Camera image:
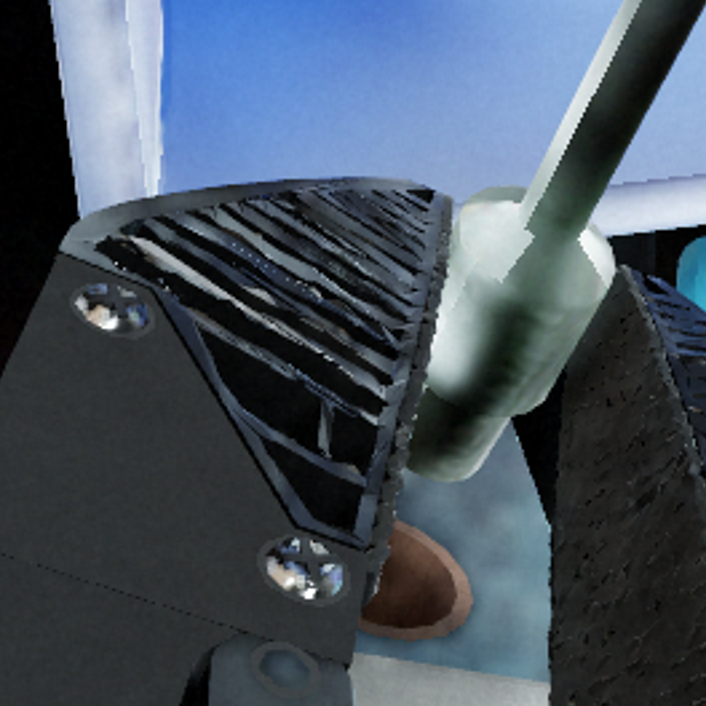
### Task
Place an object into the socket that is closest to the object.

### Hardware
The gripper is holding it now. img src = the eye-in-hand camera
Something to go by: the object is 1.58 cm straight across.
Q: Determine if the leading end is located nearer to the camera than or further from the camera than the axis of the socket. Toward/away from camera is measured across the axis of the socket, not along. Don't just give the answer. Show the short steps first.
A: Leading end at x=434, y=440, socket at x=377, y=571
Gap along the axis ≈ 20.5 mm
Pushed straight in, it lands at x=368, y=585
Its miss has a component of 17.1 px nearer to the camera
Scale that way ≈ 5.15 px/mm
Offset = 17.1 / 5.15 = 3.3 mm
Final answer: nearer

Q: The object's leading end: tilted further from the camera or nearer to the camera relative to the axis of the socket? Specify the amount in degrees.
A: further, 16 degrees

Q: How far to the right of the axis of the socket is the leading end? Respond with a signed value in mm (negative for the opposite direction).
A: -0.2

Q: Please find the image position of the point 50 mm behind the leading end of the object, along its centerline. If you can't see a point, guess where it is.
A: x=621, y=84

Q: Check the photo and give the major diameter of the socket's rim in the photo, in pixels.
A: 169 px

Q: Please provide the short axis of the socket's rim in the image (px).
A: 96 px

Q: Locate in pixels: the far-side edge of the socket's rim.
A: x=397, y=528

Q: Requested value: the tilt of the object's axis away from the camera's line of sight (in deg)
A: 44 degrees

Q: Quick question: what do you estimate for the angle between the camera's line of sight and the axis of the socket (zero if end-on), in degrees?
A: 55 degrees

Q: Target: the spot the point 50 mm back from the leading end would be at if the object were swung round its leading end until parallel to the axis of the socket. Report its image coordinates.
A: x=626, y=20
